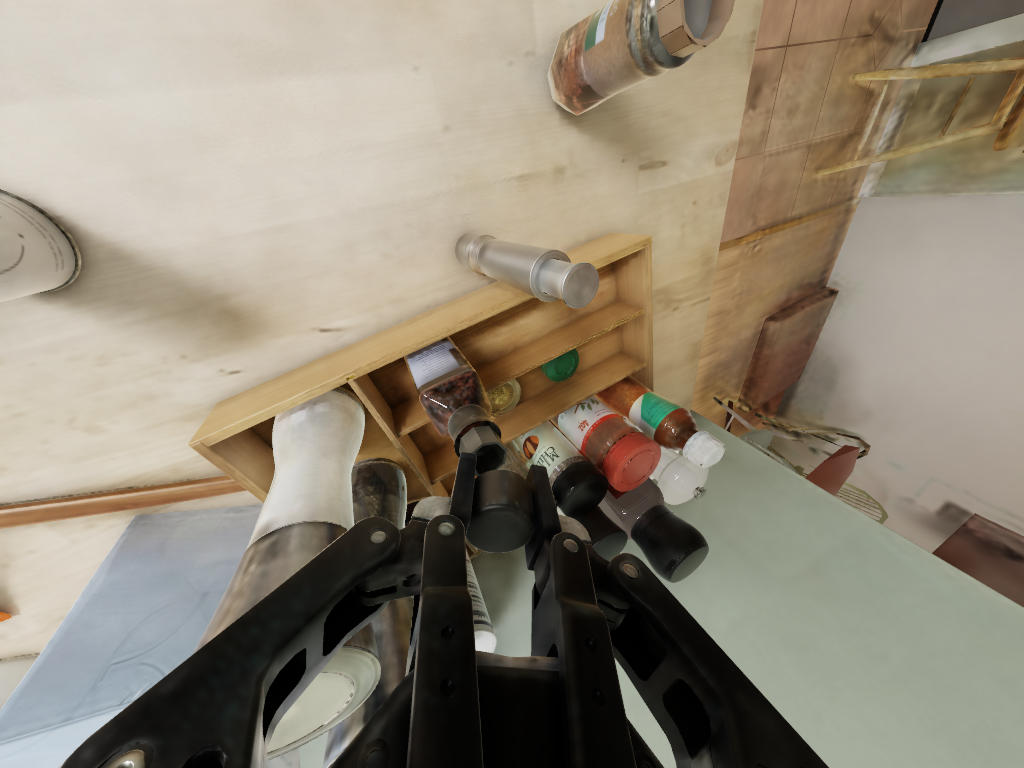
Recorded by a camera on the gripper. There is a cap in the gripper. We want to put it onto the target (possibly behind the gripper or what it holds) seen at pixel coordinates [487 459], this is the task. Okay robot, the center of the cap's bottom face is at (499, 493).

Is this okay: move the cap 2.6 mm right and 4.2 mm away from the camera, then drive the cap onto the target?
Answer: Not yet. Swing the cap's rear end 21° right and 9° away from the camera, pivoting on its leading end. Then make that move, and guide it straight on.
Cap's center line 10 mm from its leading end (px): (499, 512)
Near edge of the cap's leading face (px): (489, 470)
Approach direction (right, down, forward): [-0.41, -0.44, 0.80]
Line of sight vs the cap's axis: 47°
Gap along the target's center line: 24.8 mm
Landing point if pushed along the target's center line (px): (480, 456)
